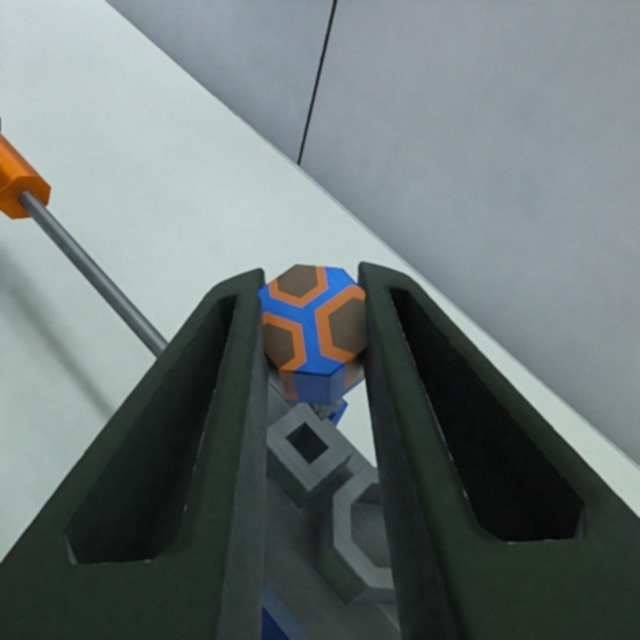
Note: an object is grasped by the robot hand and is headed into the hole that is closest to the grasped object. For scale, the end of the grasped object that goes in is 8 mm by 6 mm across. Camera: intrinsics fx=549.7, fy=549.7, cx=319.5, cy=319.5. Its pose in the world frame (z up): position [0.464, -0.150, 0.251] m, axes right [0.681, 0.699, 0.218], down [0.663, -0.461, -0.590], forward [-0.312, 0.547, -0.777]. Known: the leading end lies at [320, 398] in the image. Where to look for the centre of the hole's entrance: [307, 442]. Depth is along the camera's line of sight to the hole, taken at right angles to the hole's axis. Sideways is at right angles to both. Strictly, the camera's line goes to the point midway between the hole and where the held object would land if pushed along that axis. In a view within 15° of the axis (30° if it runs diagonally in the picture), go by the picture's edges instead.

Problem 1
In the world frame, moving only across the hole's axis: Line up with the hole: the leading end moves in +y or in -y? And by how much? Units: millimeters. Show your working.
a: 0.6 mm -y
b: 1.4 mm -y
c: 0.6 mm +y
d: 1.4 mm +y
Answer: Move right ≈ 1.5 mm, along [0.92, 0.40, 0.00]
Move away from the camera ≈ 0.9 mm, along [-0.40, 0.92, 0.00]
y: 1.5 × 0.4 + 0.9 × 0.92 = 1.4 mm
Final answer: d
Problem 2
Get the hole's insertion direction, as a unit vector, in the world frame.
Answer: [0.00, 0.00, -1.00]
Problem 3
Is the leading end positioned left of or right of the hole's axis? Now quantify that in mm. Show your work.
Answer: Leading end at [320, 398], hole at [307, 442]
Gap along the axis ≈ 22.1 mm
Pushed straight in, it lands at [300, 443]
Its miss has a component of 6.2 px left
Scale that way ≈ 4.24 px/mm
Offset = 6.2 / 4.24 = 1.5 mm
Final answer: 1.5 mm left
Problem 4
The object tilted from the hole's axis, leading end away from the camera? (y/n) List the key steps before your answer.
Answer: Leading end at [320, 398]
30 mm back along its center line: [315, 347]
If it were straight, that would be at [361, 309]
The difference has a component of 47.1 px towards the camera
At about 4.91 px/mm, that's 47.1 / 4.91 = 9.6 mm
Its tail end leans asin(9.6 / 30) = 19° that way, so its leading end points away from the camera
Final answer: yes
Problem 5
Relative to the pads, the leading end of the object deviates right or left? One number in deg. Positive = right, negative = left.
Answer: 2
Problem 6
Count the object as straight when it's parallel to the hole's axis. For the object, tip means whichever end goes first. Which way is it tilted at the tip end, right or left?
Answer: right
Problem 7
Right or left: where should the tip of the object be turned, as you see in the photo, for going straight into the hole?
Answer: left
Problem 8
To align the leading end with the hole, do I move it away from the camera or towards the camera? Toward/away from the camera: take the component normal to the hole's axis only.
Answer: away
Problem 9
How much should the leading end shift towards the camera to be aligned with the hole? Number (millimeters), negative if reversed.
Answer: -0.9
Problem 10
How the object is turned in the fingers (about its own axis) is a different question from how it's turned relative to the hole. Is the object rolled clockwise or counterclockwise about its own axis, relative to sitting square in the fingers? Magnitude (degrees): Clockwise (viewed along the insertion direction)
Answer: 35° counterclockwise
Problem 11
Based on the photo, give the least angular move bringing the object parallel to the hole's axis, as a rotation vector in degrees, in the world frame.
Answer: [-20, -1, 0]
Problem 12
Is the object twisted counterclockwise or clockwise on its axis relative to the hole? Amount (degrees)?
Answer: 5° clockwise
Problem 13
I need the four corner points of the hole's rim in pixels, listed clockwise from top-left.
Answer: [284, 437], [305, 421], [329, 447], [309, 465]
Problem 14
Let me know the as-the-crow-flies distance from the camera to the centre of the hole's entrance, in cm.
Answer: 13.3 cm
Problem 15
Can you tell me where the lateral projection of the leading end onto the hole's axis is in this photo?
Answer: [328, 397]
